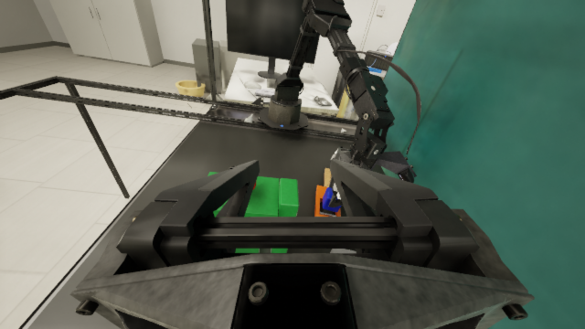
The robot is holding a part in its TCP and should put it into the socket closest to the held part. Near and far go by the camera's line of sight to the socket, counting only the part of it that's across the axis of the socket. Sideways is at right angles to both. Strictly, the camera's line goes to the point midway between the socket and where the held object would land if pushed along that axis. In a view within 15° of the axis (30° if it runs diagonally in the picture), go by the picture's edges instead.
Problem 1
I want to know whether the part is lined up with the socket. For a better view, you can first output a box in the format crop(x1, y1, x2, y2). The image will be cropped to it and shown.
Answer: crop(300, 160, 400, 260)
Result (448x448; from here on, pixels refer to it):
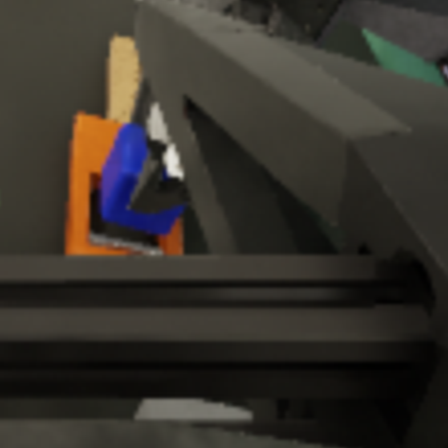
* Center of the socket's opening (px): (127, 214)
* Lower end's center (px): (132, 204)
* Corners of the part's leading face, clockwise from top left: (101, 170), (163, 187), (166, 239), (100, 221)
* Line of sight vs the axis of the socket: 44 deg
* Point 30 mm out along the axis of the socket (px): (141, 178)
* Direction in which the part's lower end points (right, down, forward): [-0.23, 0.79, 0.58]
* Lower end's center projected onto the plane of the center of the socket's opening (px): (127, 217)
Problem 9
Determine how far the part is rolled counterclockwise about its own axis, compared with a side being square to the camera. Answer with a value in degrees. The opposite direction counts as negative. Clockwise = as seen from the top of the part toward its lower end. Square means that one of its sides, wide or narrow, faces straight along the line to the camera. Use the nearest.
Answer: 19
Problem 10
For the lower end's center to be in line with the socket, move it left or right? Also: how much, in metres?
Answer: Can't tell exactly from this view: somewhere between 0.0050 m left and 0.0050 m right. A closer look or another angle would help.
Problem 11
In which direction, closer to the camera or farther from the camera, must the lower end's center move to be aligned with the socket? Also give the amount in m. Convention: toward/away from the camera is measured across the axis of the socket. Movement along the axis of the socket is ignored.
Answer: Can't tell exactly from this view: probably between 0.0050 m closer and 0.0090 m farther. A closer look or another angle would help.
